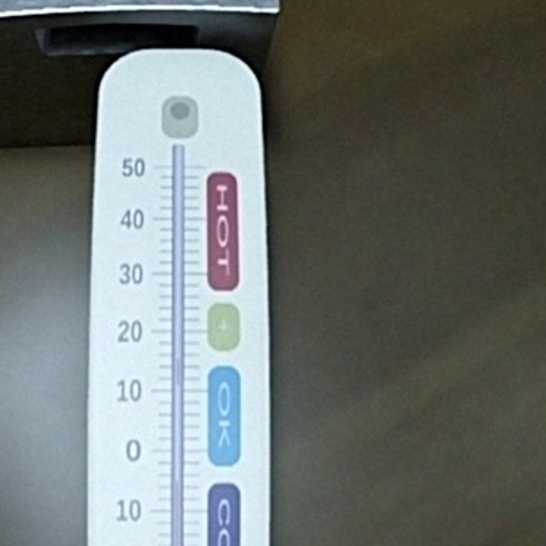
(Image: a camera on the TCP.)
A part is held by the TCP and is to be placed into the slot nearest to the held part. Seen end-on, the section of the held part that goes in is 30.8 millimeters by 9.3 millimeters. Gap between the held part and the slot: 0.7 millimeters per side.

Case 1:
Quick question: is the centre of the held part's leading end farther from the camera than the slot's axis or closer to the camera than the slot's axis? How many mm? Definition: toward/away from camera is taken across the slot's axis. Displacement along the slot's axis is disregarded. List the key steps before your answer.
Leading end at (179, 59), slot at (118, 38)
Gap along the axis ≈ 2.8 mm
Pushed straight in, it lands at (179, 47)
Its miss has a component of 8.1 px farther from the camera
Scale that way ≈ 2.77 px/mm
Offset = 8.1 / 2.77 = 2.9 mm
Answer: farther, 2.9 mm
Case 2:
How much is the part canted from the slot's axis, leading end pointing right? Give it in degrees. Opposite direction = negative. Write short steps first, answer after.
Leading end at (179, 59)
50 mm back along its center line: (179, 299)
If it were straight, that would be at (177, 299)
The difference has a component of 1.4 px right
At about 5.66 px/mm, that's 1.4 / 5.66 = 0.2 mm
Its rear end leans asin(0.2 / 50) = 0° that way
Answer: 0
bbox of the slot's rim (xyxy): [35, 22, 200, 55]
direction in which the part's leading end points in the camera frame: [0.00, -0.99, 0.12]
